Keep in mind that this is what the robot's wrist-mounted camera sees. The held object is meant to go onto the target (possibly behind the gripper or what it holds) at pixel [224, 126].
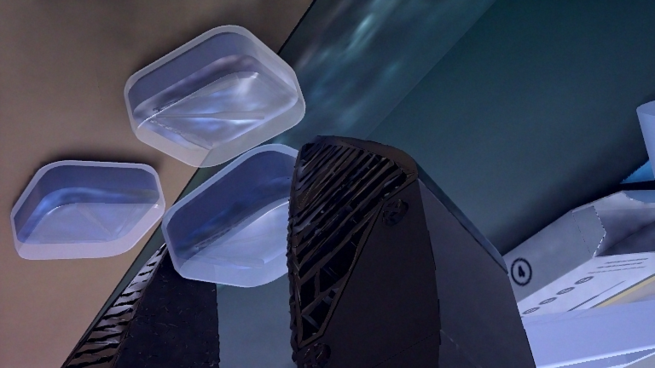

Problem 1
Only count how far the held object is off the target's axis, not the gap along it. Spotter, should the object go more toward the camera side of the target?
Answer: No

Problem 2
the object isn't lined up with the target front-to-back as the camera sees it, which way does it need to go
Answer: back, away from the camera

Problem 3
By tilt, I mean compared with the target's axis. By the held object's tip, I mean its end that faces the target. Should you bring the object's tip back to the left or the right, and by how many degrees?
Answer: The right, 4°

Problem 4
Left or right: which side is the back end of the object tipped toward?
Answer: Right

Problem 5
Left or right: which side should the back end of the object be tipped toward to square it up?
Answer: Left

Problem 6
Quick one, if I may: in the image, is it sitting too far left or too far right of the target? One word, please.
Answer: right

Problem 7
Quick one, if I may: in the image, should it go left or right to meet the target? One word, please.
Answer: left

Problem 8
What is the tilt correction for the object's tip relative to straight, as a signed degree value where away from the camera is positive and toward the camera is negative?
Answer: -3°

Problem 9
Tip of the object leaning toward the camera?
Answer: No

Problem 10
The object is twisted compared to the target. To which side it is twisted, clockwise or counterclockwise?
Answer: Counterclockwise

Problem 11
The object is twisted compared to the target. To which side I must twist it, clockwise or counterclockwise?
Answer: Clockwise

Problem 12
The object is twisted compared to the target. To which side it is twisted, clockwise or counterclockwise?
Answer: Counterclockwise
